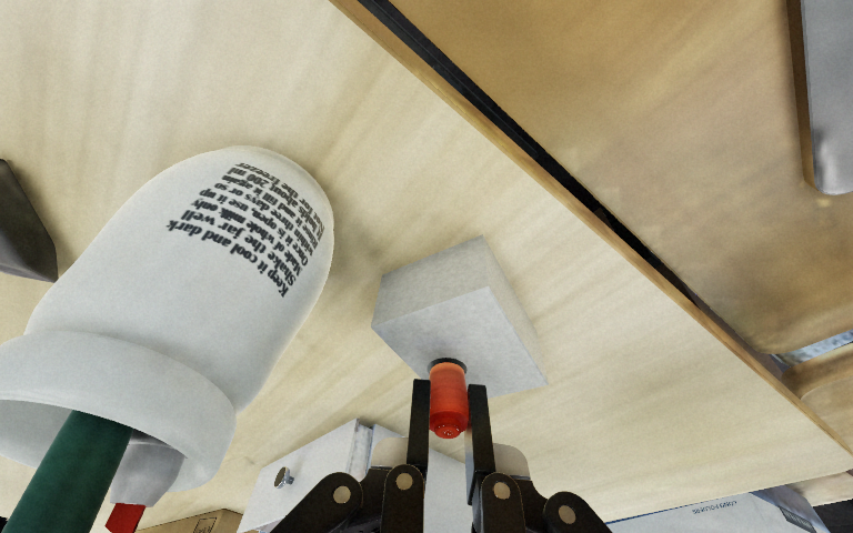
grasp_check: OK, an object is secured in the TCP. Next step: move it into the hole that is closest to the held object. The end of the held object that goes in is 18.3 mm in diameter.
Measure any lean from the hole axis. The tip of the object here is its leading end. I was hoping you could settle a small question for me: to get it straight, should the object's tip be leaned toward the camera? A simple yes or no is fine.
Yes

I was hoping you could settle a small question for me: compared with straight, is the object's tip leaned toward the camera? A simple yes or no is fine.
No

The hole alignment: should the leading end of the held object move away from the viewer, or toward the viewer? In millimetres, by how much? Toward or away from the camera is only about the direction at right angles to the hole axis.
5.9 mm away

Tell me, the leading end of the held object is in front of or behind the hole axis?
in front

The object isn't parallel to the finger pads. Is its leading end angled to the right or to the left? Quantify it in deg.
1° left

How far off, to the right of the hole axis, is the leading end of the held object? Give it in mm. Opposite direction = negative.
0.1

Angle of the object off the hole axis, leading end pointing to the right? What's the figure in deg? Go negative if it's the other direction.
-1

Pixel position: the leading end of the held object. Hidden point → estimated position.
[447, 372]

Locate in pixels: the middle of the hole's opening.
[446, 369]

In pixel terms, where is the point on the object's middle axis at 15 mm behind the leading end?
[447, 402]

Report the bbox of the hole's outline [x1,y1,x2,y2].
[426, 357, 467, 380]

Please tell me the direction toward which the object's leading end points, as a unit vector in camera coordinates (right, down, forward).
[0.04, -0.60, 0.80]

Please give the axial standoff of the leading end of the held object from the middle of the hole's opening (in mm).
5.6

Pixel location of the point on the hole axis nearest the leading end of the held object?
[446, 380]

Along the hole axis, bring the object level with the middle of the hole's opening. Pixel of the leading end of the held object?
[447, 362]

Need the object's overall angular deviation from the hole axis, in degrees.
4
